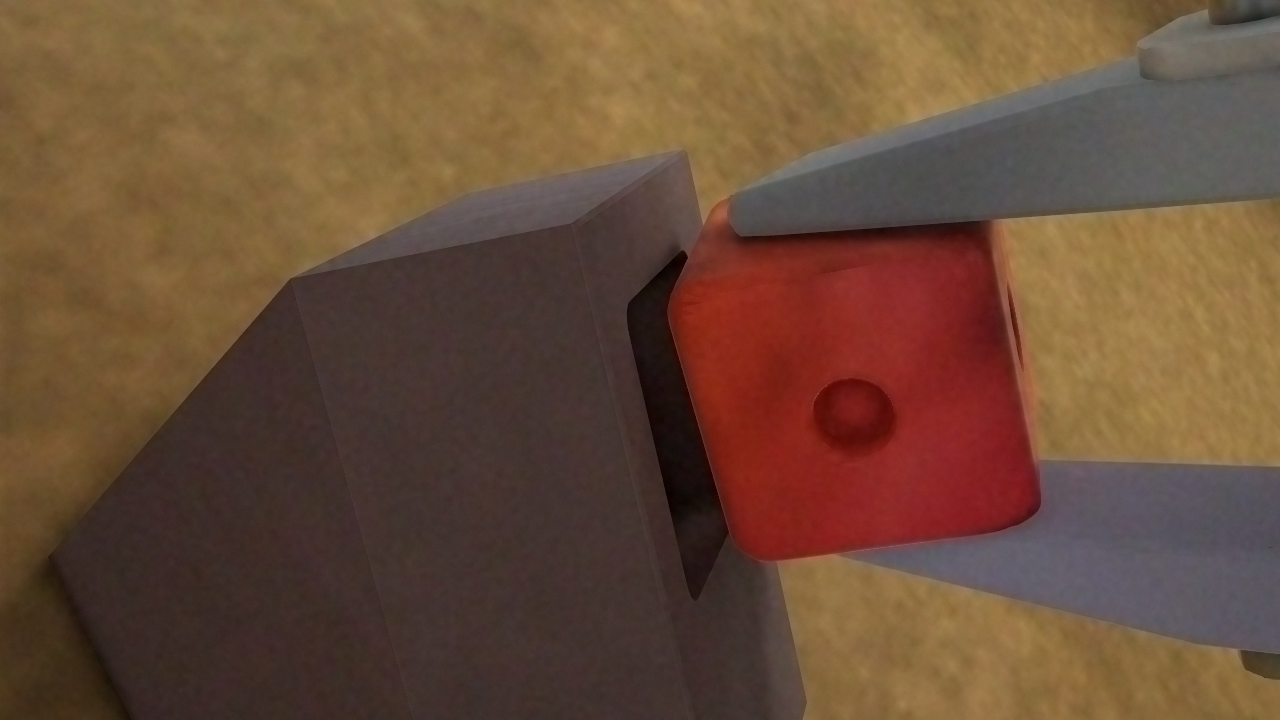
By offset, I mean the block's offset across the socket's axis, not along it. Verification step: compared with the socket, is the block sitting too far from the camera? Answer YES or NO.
NO
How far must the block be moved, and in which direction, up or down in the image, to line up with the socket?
4.0 mm down
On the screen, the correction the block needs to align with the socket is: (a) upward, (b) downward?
(b) downward
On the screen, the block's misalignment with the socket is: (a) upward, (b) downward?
(a) upward
